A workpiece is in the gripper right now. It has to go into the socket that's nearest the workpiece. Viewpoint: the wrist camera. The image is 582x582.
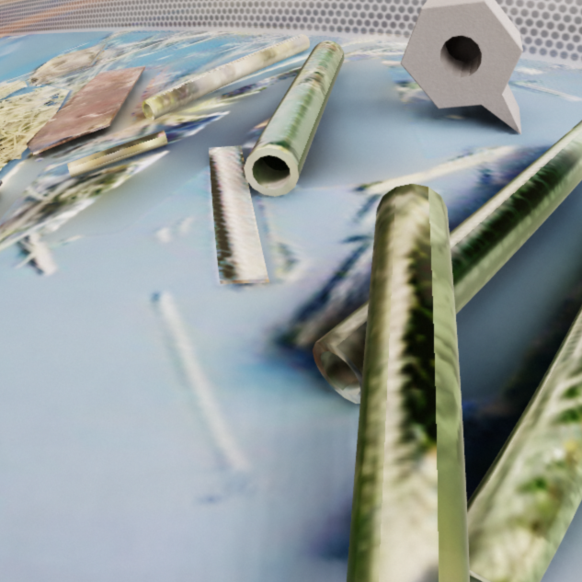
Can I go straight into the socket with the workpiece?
Not yet. Swing the workpiece's back end 10° left and 3° to the near side, pivoting on its leading end. Shift the workpiece 0.0034 m right and 0.0059 m to the near side. Then guide it straight in.
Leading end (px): x=411, y=214
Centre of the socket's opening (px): x=460, y=56
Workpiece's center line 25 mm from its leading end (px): x=411, y=264
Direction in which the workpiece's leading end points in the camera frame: [0.03, -0.62, 0.79]
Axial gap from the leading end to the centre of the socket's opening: 0.1798 m
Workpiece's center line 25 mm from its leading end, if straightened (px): x=399, y=258
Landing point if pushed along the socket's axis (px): x=453, y=63
